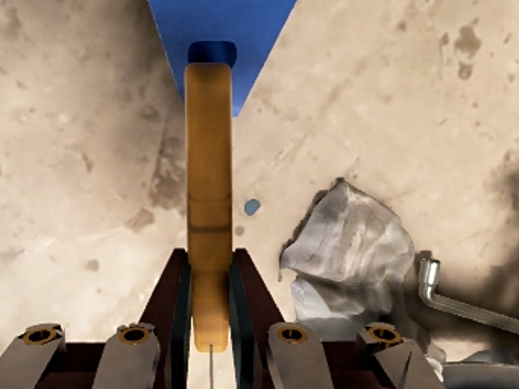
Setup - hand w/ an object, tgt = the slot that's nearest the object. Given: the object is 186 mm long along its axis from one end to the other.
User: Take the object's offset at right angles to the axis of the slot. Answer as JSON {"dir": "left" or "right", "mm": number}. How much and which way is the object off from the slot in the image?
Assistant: {"dir": "left", "mm": 1.6}

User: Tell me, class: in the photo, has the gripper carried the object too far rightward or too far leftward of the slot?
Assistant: It has carried it too far leftward.

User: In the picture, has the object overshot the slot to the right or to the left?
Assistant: It has overshot to the left.

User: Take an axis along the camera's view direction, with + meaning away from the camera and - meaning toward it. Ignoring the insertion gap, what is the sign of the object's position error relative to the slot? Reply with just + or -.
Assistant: -

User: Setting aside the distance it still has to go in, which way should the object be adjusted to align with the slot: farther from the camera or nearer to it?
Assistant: Farther

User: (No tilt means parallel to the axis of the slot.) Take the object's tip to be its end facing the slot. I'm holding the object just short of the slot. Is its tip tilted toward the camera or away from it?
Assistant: Away from the camera.

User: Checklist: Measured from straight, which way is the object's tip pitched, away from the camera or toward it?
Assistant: The tip is pitched 5.5° away from the camera.
